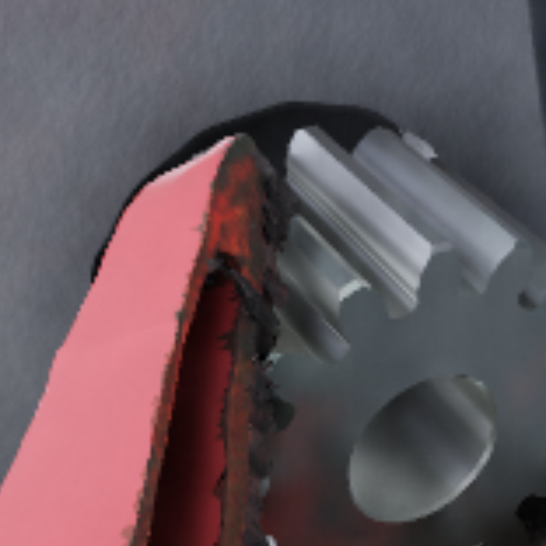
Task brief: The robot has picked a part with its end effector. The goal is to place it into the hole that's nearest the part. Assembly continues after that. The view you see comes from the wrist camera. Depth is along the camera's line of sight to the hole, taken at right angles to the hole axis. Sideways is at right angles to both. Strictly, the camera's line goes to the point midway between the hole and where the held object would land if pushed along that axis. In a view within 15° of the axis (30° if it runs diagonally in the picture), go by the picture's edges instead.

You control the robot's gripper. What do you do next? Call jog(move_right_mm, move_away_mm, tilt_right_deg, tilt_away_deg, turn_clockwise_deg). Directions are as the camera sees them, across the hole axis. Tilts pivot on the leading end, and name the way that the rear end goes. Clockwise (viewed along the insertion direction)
jog(-0.1, -0.1, -4, -6, 0)
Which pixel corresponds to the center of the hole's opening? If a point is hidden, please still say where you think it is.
(287, 289)
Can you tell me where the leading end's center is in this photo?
(301, 307)
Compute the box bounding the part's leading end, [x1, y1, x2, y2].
[107, 124, 470, 477]
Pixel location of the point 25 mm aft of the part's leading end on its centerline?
(423, 448)
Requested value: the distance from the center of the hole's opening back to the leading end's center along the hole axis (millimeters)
4 mm
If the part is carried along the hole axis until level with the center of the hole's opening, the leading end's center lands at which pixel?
(288, 289)
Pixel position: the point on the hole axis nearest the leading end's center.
(300, 307)
